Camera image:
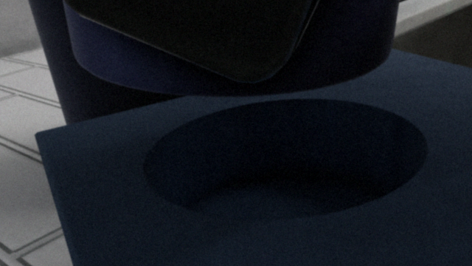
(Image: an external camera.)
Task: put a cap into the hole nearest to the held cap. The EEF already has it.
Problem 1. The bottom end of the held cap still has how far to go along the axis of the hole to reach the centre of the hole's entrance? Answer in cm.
1.58 cm
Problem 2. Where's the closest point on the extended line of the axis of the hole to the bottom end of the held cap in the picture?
[273, 41]
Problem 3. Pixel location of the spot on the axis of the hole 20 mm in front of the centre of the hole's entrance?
[271, 8]
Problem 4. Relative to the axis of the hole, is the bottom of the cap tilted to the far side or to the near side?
far side
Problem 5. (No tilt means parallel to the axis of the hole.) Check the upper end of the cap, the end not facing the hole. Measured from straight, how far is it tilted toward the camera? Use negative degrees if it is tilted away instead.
1.8°
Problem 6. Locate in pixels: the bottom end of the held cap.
[233, 46]
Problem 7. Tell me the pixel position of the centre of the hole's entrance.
[281, 145]
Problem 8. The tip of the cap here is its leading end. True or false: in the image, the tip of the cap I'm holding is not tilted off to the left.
False
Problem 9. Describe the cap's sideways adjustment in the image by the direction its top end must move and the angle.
Left, 5.3°
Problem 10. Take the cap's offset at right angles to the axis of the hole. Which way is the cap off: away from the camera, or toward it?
toward
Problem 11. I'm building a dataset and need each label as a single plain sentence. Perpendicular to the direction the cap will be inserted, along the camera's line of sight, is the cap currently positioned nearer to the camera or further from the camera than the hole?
It is positioned nearer to the camera.
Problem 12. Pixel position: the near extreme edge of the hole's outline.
[293, 218]
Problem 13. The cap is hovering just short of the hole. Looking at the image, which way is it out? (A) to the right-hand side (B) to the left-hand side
B
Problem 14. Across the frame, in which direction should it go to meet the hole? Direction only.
right
